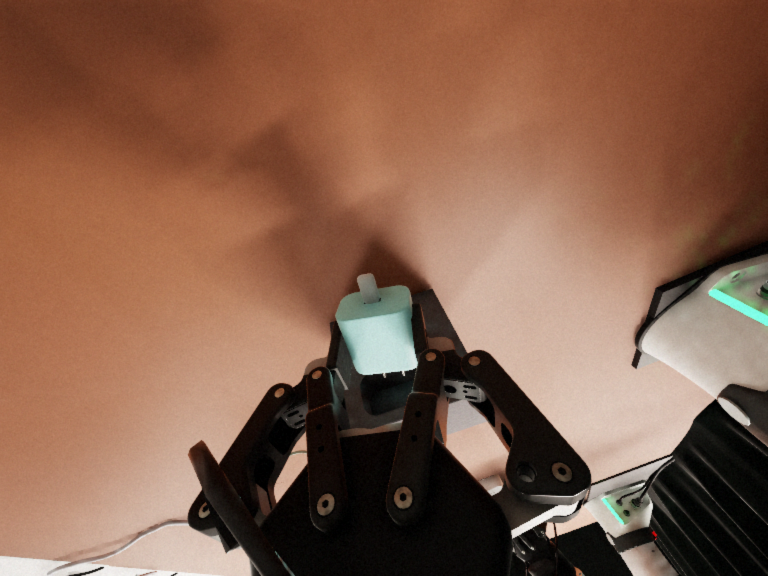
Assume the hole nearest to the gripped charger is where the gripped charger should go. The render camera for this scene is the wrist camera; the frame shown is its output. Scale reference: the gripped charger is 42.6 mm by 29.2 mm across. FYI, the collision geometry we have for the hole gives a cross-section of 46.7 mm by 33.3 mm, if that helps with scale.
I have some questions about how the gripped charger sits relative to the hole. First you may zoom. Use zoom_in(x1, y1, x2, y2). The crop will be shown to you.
zoom_in(270, 220, 510, 460)
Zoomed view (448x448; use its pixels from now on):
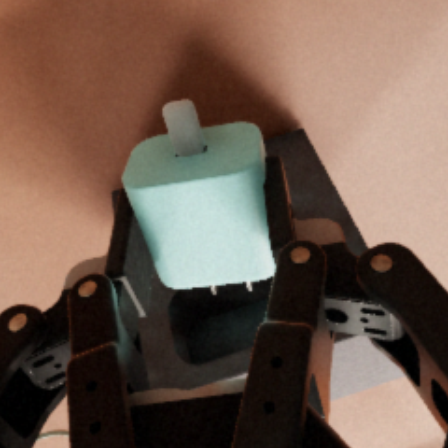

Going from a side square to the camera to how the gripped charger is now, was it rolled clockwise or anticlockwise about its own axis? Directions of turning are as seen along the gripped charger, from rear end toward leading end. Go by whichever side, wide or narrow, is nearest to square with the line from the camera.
clockwise

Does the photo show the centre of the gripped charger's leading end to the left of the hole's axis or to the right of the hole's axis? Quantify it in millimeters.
4.1 mm right

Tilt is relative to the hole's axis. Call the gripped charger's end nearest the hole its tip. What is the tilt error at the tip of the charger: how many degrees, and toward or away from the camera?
12° toward the camera

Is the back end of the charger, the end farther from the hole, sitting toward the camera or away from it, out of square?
Away from it

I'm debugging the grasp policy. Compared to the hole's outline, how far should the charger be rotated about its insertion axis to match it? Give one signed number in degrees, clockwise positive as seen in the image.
-15°

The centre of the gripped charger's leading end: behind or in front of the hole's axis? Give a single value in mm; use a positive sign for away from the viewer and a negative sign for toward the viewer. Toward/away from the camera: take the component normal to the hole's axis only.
-2.5

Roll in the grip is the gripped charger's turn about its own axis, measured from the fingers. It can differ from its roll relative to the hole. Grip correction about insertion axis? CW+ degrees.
-3°

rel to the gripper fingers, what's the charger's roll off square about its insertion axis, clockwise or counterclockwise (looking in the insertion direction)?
clockwise

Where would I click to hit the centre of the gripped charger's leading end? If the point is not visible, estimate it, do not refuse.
(232,286)

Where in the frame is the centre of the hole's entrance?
(230,310)

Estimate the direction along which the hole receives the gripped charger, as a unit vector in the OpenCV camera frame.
[0.24, 0.73, 0.65]

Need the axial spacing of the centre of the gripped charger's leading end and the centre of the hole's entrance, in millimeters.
17.0

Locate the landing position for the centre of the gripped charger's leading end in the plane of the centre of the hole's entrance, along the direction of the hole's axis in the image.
(242,311)
